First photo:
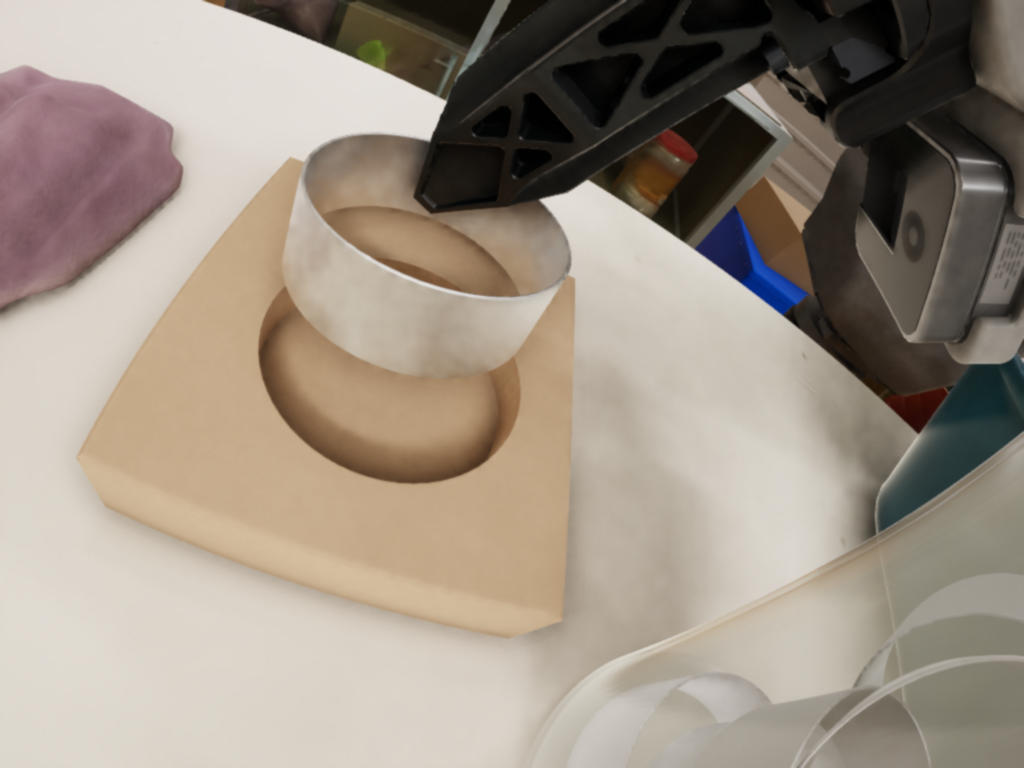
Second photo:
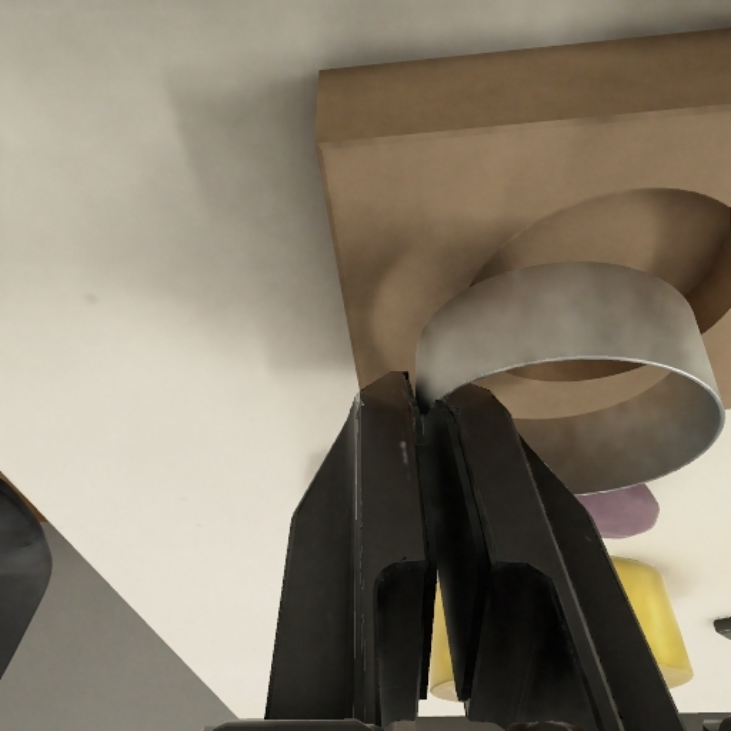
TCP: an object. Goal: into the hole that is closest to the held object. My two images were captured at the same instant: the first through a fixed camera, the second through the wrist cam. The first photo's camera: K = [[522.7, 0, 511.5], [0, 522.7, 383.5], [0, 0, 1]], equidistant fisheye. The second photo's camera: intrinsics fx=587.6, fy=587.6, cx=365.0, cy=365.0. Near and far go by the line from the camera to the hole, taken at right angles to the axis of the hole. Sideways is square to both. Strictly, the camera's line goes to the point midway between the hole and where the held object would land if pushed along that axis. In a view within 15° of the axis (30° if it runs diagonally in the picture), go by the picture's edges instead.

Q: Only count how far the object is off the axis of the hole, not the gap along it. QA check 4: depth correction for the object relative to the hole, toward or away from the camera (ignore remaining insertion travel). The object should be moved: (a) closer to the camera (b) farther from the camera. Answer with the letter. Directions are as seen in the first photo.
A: a
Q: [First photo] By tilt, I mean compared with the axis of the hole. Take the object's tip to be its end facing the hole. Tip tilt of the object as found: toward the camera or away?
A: As found, the tip is tilted 5° toward the camera.
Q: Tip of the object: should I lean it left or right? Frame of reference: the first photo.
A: Left.
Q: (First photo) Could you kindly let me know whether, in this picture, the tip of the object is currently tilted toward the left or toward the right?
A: The tip is tilted toward the right.
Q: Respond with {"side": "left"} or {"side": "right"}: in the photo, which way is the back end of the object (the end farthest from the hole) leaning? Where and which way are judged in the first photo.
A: {"side": "left"}
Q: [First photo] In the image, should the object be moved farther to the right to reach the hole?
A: Yes
